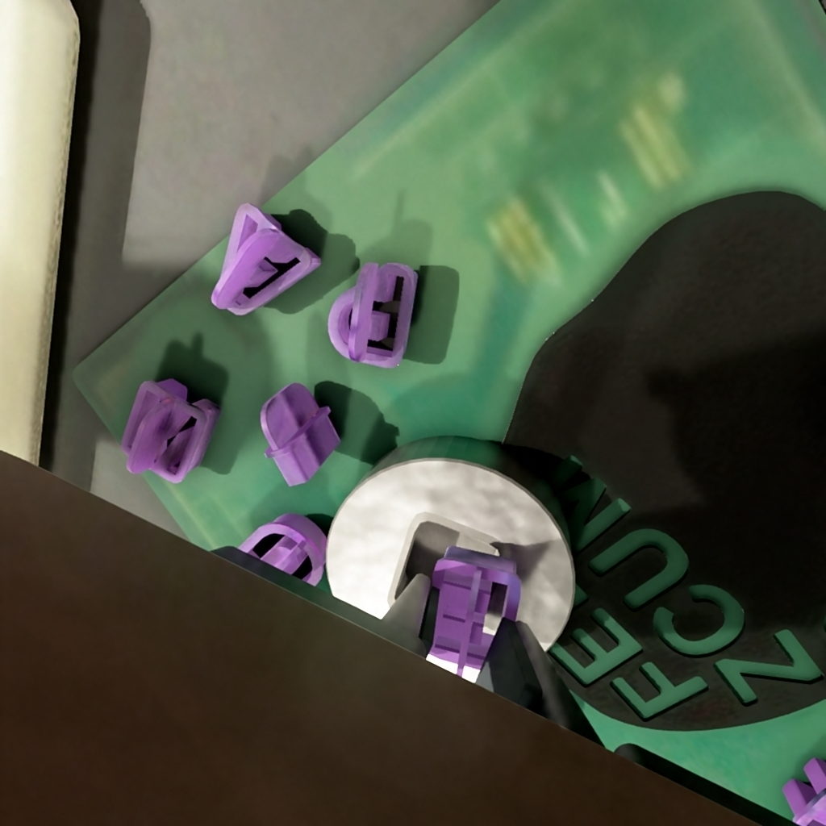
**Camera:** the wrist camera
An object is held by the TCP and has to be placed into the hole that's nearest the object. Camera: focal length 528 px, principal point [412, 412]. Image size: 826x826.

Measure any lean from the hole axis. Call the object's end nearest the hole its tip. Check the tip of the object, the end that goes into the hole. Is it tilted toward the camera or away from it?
Away from it
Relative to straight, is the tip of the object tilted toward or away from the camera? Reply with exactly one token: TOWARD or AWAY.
AWAY
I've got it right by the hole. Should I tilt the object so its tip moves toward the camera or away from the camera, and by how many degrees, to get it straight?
Tip toward the camera, 4°
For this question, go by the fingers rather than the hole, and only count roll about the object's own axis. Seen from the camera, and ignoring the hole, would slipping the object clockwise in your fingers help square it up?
Yes
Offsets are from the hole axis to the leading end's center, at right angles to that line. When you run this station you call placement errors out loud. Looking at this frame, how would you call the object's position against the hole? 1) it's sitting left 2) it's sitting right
2
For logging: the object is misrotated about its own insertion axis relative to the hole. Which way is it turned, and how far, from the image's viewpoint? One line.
counterclockwise 11 degrees
